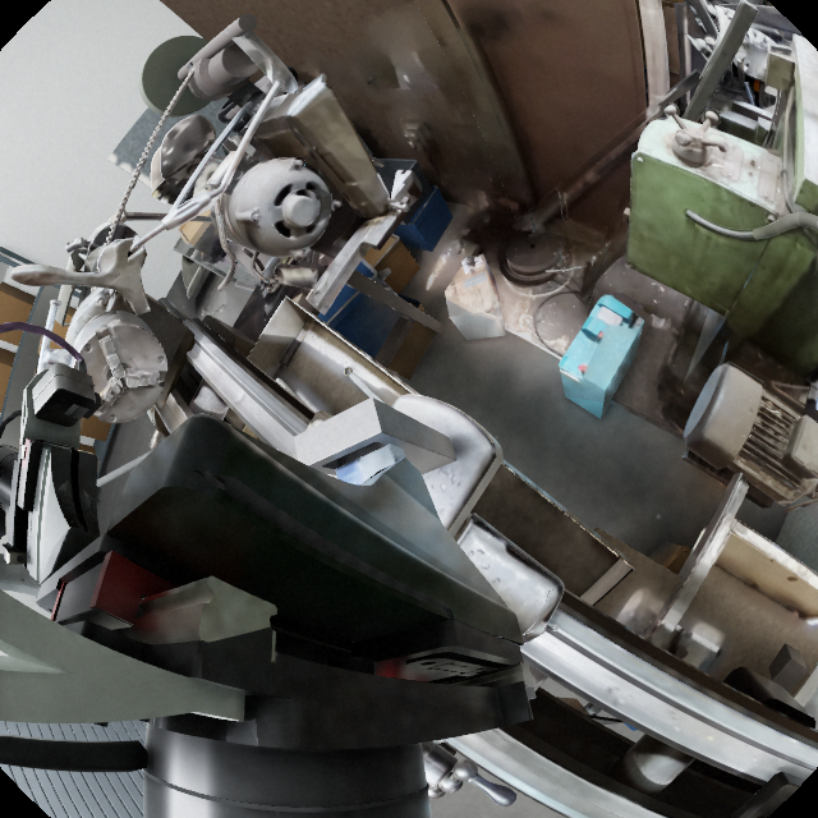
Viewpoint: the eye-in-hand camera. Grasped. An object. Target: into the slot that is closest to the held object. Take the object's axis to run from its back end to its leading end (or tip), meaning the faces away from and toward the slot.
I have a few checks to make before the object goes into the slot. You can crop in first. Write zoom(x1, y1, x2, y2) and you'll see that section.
zoom(290, 360, 460, 530)
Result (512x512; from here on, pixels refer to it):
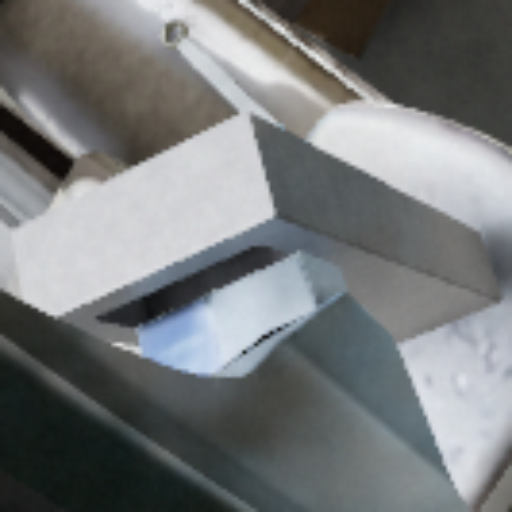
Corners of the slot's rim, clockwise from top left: (90, 319), (259, 243), (311, 261), (149, 331)
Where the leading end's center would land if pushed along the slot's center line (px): (233, 279)
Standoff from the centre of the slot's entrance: 2.8 mm
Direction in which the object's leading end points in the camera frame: [-0.28, -0.86, 0.41]
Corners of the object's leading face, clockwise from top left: (131, 325), (298, 249), (343, 268), (184, 338)

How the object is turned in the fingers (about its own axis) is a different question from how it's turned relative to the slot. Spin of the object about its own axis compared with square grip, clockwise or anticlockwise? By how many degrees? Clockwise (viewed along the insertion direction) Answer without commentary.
0°
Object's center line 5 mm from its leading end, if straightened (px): (246, 329)

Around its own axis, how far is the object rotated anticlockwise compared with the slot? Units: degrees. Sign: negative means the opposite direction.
-2

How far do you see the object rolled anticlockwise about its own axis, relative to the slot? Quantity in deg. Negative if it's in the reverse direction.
-2
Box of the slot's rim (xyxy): [90, 243, 311, 331]
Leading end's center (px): (237, 297)

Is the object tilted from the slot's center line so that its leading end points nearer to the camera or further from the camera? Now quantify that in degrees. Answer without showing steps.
2° further

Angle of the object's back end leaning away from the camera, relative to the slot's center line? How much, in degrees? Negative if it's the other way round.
-2
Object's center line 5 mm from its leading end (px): (246, 329)
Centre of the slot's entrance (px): (200, 290)
